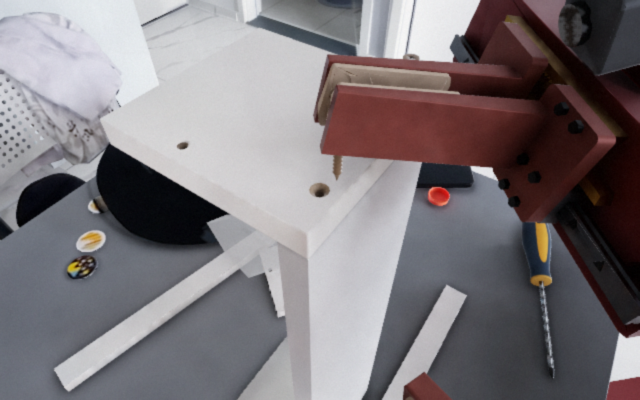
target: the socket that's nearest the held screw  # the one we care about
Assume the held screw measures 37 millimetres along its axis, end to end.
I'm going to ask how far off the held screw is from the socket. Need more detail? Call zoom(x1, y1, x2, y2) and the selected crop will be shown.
zoom(300, 140, 400, 240)
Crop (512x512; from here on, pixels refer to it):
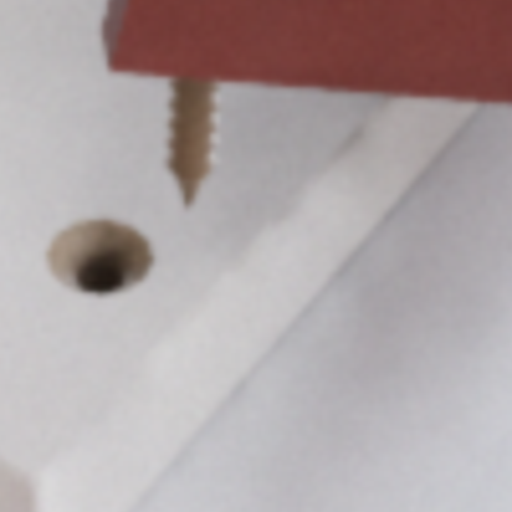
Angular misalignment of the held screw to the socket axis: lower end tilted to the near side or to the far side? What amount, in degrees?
0°
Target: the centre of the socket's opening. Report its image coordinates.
(99, 256)
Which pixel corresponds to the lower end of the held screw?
(187, 210)
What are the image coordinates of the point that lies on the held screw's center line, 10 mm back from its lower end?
(193, 104)
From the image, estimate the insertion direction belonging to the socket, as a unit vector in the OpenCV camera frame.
[-0.01, 0.68, 0.73]
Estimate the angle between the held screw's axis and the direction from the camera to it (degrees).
46
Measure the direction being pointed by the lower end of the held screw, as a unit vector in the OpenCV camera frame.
[-0.01, 0.68, 0.73]
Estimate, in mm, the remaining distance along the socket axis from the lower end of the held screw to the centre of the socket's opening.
5 mm
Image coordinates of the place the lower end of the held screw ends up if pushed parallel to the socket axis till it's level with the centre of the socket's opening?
(185, 255)
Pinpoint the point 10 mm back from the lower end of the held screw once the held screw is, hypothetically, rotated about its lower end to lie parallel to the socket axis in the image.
(192, 104)
